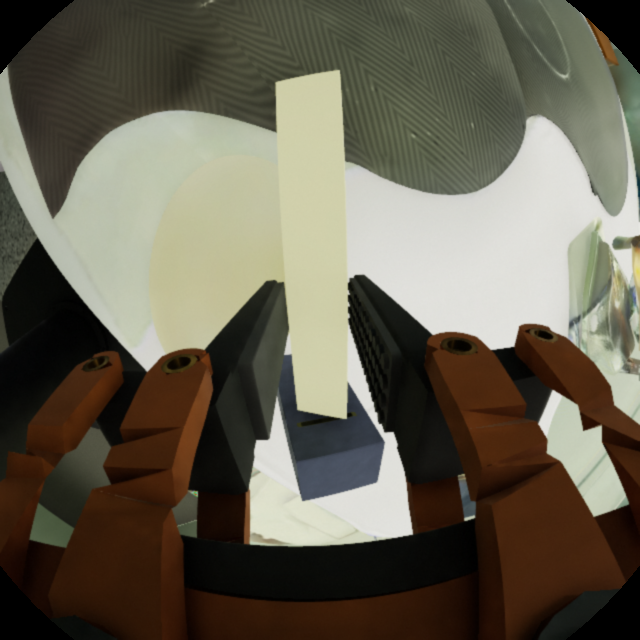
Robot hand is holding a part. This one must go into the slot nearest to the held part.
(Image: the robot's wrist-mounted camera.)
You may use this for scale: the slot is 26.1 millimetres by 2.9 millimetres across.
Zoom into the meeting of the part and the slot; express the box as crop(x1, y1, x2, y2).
crop(230, 230, 470, 470)
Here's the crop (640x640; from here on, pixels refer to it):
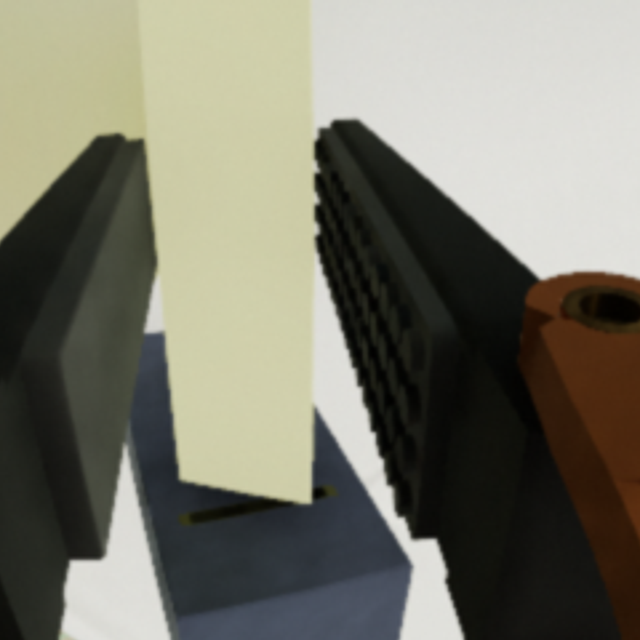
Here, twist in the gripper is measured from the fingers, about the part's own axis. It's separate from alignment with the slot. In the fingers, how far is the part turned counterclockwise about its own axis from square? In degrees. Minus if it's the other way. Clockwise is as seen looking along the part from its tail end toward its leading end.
-20
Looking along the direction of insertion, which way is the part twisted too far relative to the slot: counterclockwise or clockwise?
clockwise
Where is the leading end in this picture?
(244, 491)
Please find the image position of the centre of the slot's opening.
(259, 505)
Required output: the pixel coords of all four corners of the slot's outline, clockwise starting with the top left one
(188, 513), (322, 486), (328, 496), (191, 524)
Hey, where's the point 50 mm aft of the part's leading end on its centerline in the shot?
(232, 237)
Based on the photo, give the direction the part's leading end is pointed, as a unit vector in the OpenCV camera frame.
[0.04, 0.92, 0.38]
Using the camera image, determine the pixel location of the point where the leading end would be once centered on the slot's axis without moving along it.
(258, 491)
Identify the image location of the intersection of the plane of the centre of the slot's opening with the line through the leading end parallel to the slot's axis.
(245, 504)
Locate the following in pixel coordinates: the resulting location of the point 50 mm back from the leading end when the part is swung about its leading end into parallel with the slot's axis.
(235, 238)
